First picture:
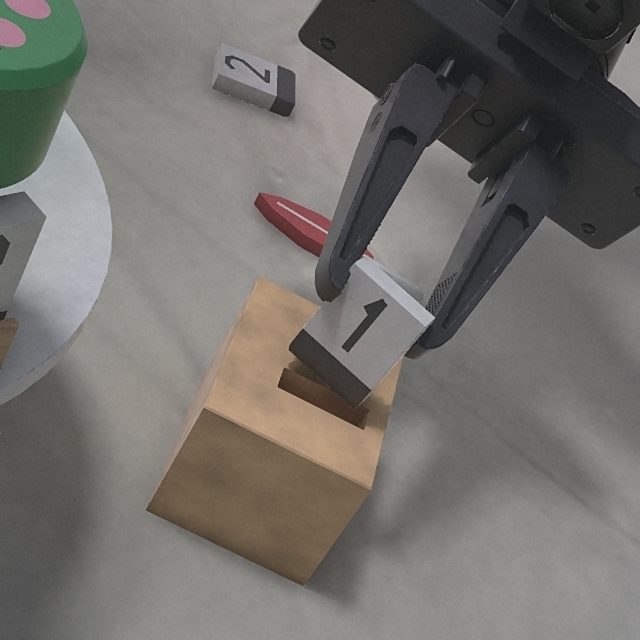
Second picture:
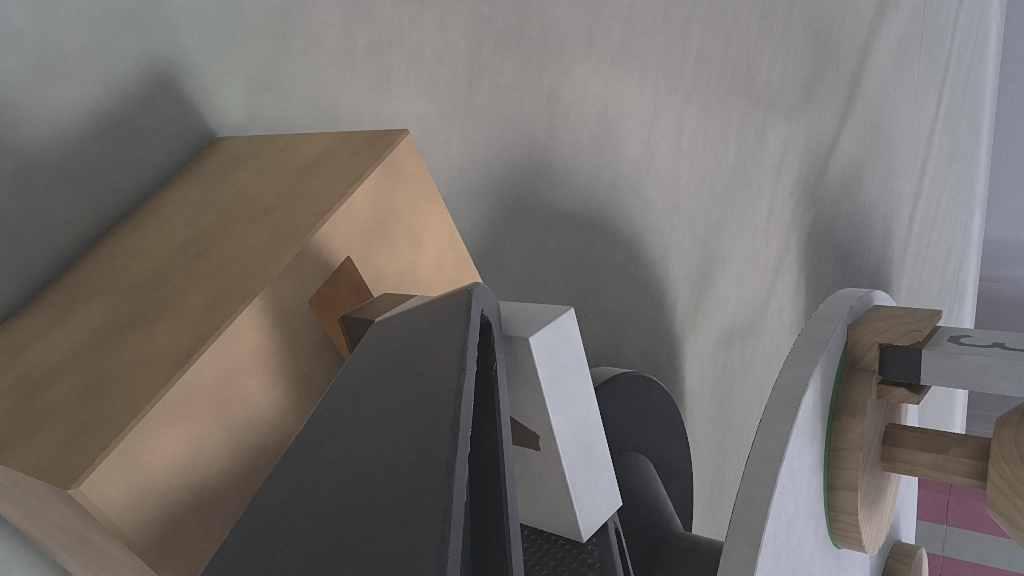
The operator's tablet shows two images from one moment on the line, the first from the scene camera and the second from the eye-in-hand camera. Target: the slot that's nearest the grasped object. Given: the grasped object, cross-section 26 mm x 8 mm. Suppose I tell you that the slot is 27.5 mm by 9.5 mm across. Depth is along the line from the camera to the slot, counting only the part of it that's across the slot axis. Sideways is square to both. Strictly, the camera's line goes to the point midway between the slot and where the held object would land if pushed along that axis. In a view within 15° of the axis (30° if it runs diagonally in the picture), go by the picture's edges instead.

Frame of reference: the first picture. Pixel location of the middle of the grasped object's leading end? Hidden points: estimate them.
(324, 375)
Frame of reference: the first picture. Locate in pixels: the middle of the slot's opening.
(323, 398)
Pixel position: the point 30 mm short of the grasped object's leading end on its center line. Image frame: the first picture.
(385, 303)
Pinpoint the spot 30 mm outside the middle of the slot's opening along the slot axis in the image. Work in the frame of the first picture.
(370, 325)
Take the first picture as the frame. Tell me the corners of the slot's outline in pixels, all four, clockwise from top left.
(284, 367), (369, 409), (364, 430), (277, 387)
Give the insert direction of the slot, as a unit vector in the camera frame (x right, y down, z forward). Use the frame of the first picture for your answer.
[-0.42, 0.70, 0.58]
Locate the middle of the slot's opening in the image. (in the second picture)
(373, 349)
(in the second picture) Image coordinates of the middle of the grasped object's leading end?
(383, 388)
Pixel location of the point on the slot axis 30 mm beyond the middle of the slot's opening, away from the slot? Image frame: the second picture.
(551, 376)
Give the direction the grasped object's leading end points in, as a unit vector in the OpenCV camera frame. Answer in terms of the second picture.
[-0.72, -0.04, 0.69]
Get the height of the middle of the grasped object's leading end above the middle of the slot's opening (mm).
4 mm
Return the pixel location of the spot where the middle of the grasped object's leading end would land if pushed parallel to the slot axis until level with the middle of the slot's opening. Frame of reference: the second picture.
(363, 384)
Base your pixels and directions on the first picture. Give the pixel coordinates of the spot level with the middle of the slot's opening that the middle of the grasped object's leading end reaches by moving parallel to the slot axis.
(319, 385)
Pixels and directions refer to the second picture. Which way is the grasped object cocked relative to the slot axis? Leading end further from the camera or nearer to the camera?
further
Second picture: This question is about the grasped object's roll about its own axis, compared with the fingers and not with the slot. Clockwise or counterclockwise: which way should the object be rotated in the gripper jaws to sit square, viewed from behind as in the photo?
Counterclockwise
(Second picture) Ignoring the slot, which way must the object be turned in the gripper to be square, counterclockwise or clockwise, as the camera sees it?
It must be turned counterclockwise in the gripper.
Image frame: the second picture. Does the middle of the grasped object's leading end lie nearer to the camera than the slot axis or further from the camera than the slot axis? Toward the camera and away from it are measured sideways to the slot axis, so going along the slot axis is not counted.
nearer
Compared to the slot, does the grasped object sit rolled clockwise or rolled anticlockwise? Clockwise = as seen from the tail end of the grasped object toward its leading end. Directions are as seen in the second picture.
clockwise
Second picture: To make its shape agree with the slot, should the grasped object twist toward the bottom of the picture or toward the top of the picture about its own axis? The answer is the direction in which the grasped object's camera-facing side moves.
down
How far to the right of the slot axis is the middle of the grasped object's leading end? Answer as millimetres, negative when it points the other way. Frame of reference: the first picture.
-3
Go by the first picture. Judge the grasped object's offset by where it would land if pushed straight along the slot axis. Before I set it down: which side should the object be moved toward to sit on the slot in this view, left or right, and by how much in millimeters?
Right, 3 millimeters
